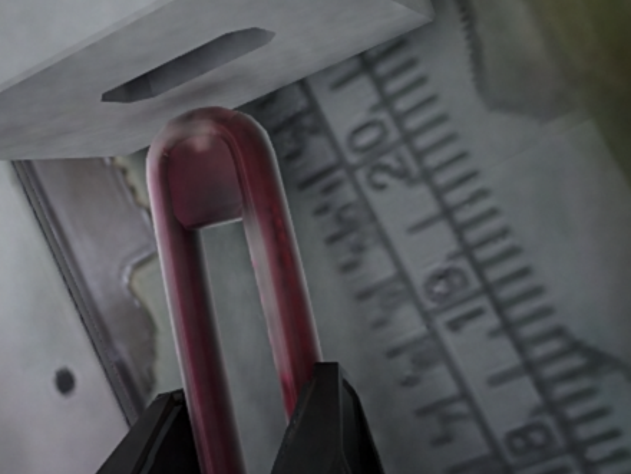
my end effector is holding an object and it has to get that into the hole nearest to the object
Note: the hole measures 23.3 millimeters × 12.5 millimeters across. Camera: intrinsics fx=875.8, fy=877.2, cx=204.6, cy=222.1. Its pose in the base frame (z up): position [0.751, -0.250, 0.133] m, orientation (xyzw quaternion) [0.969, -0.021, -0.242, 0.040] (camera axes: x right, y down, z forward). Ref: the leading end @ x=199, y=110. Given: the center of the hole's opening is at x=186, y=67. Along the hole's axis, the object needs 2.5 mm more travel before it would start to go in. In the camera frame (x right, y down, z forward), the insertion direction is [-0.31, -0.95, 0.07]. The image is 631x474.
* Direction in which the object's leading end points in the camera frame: [-0.19, -0.98, 0.07]
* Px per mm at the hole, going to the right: 7.9
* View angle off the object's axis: 79°
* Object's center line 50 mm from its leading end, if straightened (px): x=310, y=444
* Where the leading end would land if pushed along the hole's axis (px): x=194, y=94
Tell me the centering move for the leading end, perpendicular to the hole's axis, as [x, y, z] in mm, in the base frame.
[7.1, 2.1, 14.6]
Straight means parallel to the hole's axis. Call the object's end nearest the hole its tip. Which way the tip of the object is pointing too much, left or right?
It points too much to the right.
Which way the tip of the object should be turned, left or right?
It should be turned to the left.
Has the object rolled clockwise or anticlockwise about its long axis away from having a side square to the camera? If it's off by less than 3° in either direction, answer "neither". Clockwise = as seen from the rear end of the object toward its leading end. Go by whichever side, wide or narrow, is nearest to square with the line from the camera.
Anticlockwise
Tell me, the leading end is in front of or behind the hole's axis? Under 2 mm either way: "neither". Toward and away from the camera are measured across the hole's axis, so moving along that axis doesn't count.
Behind
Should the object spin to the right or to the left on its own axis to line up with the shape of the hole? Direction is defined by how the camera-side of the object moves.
Left
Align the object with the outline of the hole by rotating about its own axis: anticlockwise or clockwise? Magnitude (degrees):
Anticlockwise, 5°
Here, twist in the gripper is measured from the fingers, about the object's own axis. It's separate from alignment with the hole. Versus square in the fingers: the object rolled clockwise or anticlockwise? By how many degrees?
Clockwise, 7°
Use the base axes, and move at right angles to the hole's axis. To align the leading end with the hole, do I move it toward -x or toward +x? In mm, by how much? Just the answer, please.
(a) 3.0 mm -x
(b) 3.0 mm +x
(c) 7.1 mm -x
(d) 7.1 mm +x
d
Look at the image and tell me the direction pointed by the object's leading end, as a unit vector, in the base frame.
[-0.18, 0.98, -0.06]
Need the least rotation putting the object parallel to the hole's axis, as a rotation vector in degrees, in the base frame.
[3, 1, 6]
